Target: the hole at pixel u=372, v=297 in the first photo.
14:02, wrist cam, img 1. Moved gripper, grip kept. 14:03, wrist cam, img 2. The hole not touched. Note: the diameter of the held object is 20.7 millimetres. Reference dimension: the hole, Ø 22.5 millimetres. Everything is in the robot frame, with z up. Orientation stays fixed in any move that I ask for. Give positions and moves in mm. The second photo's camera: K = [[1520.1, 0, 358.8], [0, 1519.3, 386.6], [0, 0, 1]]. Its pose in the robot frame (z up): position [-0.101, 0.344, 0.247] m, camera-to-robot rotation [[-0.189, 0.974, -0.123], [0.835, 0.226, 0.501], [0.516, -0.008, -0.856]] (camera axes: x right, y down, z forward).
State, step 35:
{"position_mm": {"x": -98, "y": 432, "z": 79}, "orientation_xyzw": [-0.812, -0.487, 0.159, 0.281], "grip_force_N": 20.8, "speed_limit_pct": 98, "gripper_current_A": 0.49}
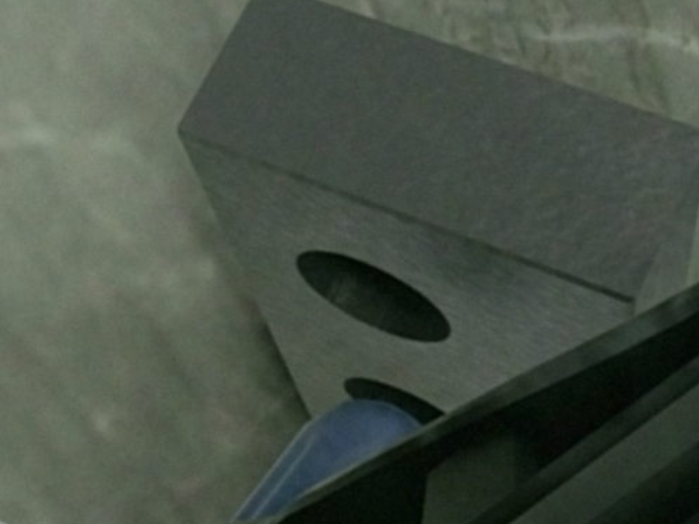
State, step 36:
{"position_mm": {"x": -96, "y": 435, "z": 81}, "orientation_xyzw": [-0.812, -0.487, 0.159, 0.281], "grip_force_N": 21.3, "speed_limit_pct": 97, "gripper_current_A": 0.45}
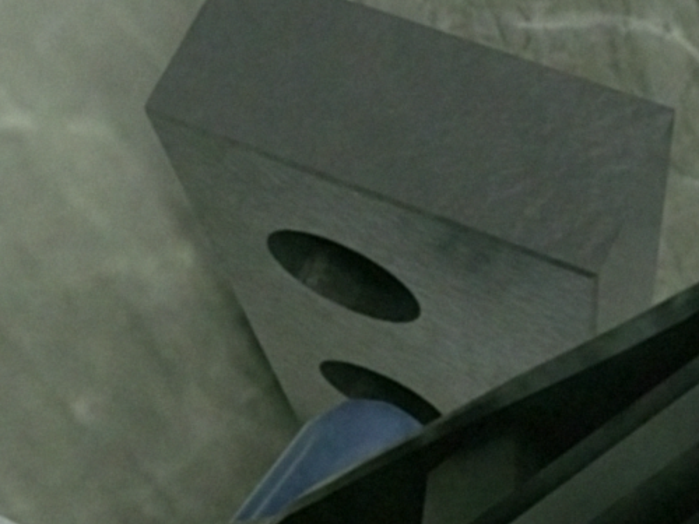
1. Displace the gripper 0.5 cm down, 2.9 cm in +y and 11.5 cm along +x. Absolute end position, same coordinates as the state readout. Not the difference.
{"x": 19, "y": 464, "z": 76}
